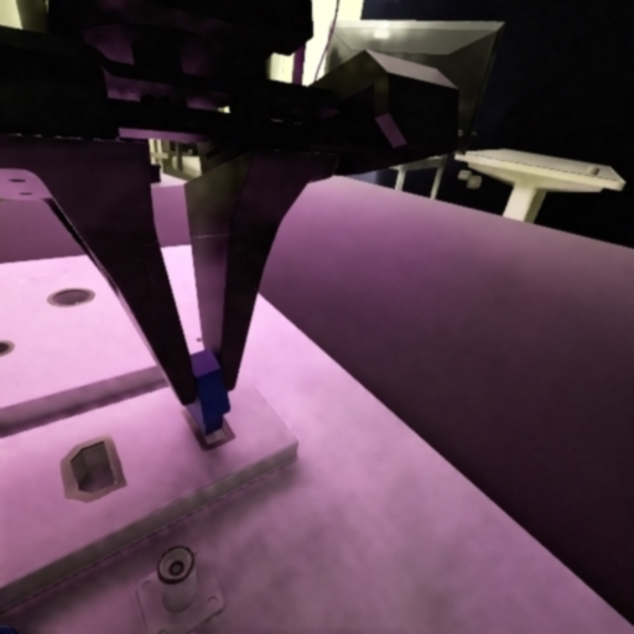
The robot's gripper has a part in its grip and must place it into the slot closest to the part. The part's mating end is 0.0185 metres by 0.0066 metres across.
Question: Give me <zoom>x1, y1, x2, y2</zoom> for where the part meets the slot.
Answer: <zoom>120, 310, 270, 460</zoom>
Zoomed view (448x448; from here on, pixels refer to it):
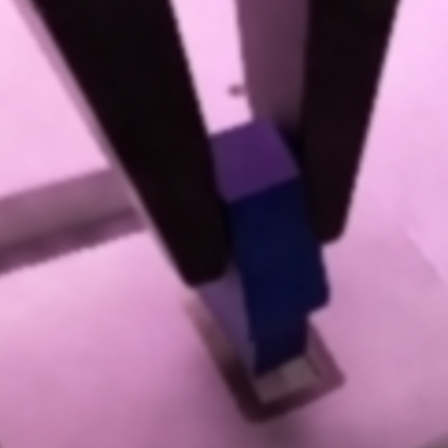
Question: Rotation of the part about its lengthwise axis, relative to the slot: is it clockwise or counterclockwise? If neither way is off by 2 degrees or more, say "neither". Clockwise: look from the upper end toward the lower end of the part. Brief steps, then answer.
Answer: Across its lower end, its midline runs from [216, 323] to [268, 299]
Matched to the slot, that would run from [215, 321] to [269, 301]
So it's rolled about 6° counterclockwise
=> counterclockwise
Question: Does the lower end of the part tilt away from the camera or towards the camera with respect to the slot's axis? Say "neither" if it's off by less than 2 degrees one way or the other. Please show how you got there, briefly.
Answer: Lower end at [242, 311]
20 mm back along its center line: [245, 195]
If it were straight, that would be at [236, 180]
The difference has a component of 14.5 px towards the camera
At about 5.83 px/mm, that's 14.5 / 5.83 = 2.5 mm
Its upper end leans asin(2.5 / 20) = 7° that way, so its lower end points away from the camera
=> away
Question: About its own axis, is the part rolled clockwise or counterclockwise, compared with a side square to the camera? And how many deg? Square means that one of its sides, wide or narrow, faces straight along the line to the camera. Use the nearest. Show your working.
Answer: Across its lower end, its midline runs from [216, 323] to [268, 299]
Square to the camera, that would run from [213, 313] to [271, 310]
So it's rolled about 28° counterclockwise
=> counterclockwise, 28 degrees
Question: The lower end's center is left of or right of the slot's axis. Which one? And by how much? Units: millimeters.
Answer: left, 2.0 mm
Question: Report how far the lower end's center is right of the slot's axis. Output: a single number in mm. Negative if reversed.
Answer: -2.0
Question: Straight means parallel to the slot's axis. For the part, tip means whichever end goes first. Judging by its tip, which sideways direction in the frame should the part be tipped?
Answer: Right
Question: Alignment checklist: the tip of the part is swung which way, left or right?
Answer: left
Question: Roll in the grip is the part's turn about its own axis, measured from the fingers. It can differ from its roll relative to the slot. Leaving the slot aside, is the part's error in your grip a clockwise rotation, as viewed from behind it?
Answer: No
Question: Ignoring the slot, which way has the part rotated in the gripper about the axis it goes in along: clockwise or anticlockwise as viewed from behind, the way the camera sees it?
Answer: anticlockwise
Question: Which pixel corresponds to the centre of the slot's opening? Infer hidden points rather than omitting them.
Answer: [260, 337]
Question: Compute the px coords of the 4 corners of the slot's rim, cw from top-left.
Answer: [202, 297], [260, 277], [322, 379], [261, 405]
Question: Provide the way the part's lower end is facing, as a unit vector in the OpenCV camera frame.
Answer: [-0.20, 0.79, 0.58]
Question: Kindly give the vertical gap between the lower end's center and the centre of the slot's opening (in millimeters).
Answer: 5.7 mm
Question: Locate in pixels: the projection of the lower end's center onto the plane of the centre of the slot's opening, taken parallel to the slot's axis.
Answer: [244, 345]
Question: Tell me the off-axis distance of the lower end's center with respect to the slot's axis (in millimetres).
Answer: 2.2 mm
